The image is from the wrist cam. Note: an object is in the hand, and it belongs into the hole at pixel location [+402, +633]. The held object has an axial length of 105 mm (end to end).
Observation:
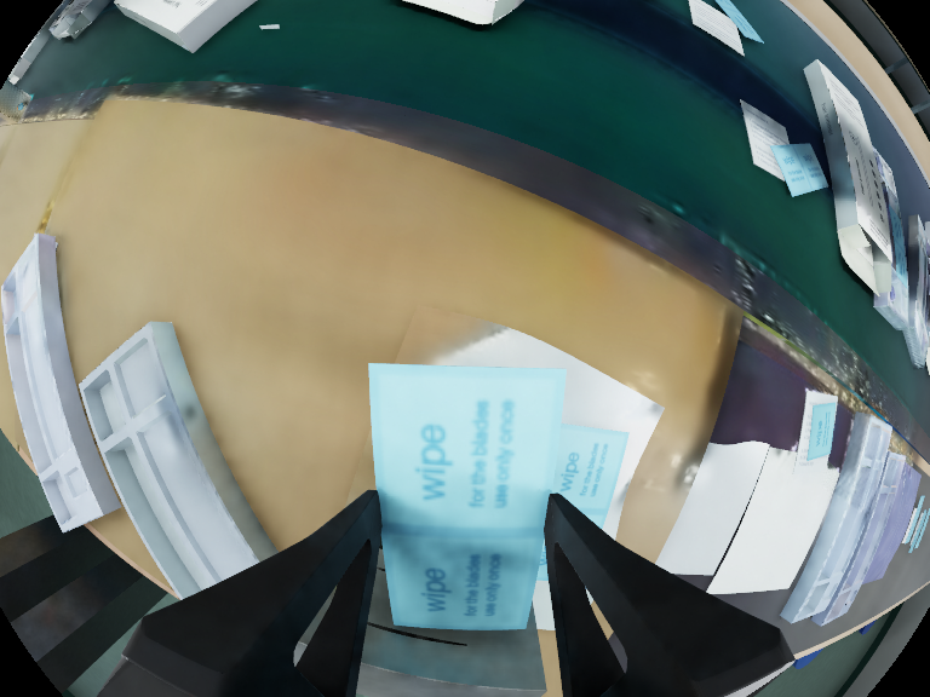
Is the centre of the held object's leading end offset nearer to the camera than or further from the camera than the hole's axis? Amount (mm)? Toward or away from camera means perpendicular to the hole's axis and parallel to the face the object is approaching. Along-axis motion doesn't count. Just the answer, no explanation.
8.4 mm further

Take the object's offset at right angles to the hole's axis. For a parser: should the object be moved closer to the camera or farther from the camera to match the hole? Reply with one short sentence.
It should be moved closer to the camera.

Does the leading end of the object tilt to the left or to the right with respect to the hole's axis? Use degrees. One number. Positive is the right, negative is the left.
15

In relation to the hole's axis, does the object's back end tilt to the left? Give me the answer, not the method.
Yes

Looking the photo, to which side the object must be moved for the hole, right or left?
Left

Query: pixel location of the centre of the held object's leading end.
(459, 629)

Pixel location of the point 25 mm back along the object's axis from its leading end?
(460, 590)

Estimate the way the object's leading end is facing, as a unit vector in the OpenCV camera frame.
[-0.03, 0.98, 0.19]

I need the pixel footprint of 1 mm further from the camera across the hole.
2.0

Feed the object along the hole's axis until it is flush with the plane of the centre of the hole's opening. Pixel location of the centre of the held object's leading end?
(454, 638)

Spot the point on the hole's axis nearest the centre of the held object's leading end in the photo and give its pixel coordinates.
(406, 623)
